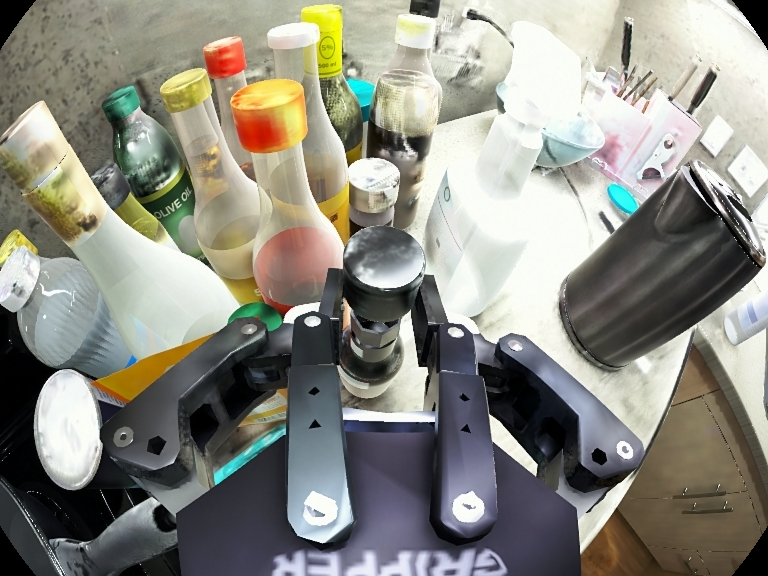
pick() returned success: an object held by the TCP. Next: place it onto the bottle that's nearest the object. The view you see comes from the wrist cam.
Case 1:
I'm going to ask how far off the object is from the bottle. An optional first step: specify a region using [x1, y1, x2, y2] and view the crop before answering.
[310, 230, 430, 350]
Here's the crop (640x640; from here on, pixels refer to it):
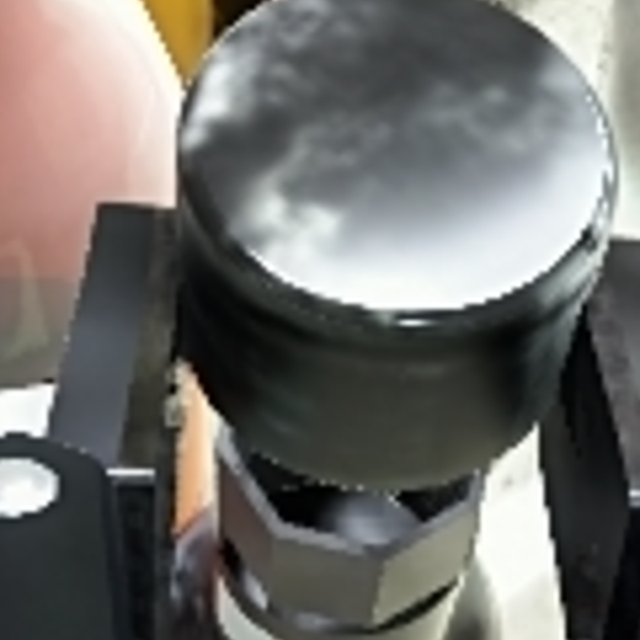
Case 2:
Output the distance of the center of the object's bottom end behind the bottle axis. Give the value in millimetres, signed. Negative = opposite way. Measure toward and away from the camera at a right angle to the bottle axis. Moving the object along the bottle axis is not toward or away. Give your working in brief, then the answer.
Lower end at [374, 314], bottle at [360, 425]
Gap along the axis ≈ 24.4 mm
Pushed straight on, it lands at [358, 434]
Its miss has a component of 9.3 px toward the viewer
Scale that way ≈ 9.27 px/mm
Offset = 9.3 / 9.27 = 1.0 mm
So: -1.0
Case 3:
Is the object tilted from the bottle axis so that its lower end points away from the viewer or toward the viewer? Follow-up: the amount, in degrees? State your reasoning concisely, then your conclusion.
If it were straight, the object would be seen about 29° from end-on
It's seen about 32° from end-on
Its top leans 32 - 29 = 3° away from the viewer, so its lower end points toward the viewer
So: 3° toward
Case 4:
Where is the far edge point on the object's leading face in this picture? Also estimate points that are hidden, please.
[396, 156]
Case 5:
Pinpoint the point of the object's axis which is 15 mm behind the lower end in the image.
[388, 210]
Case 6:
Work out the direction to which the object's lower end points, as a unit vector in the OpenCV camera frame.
[-0.08, 0.53, 0.84]
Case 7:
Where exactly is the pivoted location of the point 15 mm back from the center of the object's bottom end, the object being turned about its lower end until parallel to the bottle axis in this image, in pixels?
[387, 219]
